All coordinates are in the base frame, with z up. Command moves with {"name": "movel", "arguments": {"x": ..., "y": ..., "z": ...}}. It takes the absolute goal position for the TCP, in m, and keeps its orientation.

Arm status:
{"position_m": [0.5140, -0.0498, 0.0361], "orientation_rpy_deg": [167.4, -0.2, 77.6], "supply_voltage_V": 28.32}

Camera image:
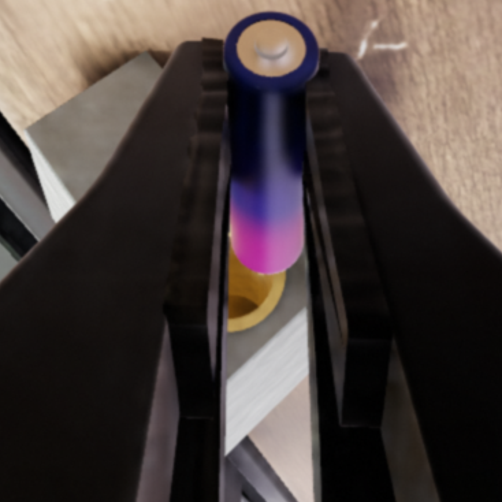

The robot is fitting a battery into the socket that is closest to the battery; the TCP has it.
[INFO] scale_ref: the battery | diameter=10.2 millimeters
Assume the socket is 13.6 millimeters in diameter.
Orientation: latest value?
[167.4, -0.2, 77.6]
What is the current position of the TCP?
[0.5140, -0.0498, 0.0361]
